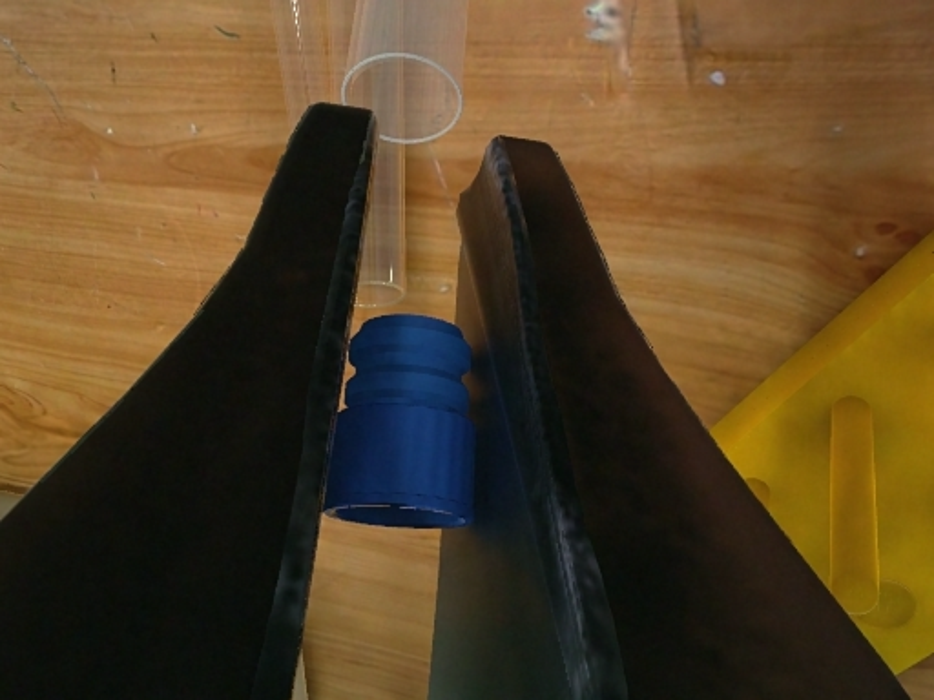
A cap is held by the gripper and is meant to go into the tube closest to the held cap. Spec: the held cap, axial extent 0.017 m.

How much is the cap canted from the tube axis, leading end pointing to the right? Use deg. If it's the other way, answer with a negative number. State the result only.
-1
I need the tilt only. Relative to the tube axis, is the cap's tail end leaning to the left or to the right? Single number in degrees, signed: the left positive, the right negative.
-1
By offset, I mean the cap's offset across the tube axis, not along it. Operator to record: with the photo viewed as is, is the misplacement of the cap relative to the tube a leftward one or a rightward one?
Rightward
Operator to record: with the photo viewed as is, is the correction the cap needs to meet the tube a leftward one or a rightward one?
Leftward
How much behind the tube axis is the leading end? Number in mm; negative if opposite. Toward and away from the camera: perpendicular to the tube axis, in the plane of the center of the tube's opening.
3.9
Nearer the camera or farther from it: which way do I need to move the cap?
Nearer the camera.
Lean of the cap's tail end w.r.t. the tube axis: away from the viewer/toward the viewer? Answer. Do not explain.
away
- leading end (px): (411, 332)
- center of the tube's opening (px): (402, 101)
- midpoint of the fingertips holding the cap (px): (412, 245)
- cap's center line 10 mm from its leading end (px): (403, 440)
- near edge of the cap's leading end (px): (415, 310)
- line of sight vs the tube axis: 45°
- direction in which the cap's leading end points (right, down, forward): [0.05, -0.95, 0.32]
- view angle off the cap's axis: 70°
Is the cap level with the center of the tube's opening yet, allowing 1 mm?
no
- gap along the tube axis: 24.3 mm
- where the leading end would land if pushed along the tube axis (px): (429, 132)
